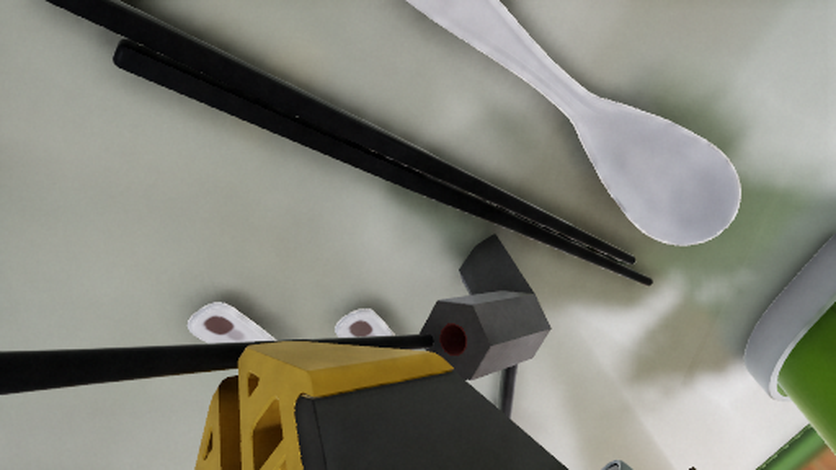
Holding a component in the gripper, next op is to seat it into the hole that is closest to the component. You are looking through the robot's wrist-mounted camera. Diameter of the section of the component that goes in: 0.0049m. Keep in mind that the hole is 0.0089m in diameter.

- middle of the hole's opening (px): x=453, y=339
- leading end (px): x=430, y=340
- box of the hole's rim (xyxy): [441, 324, 465, 354]
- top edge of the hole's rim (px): x=449, y=325
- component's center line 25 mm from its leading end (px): x=375, y=345
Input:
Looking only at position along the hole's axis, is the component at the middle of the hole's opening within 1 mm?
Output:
yes
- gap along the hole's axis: 1 mm
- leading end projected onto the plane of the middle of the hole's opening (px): x=431, y=340
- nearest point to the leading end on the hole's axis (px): x=452, y=340
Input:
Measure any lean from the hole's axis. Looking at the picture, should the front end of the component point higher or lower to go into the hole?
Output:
higher
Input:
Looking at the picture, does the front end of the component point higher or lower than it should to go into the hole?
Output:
lower
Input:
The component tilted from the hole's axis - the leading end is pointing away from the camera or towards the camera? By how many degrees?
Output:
0.4° towards
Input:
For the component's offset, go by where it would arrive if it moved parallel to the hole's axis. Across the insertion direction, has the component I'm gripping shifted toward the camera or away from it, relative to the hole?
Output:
It has shifted away from the camera.
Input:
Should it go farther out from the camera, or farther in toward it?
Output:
Farther in toward the camera, 8 mm.
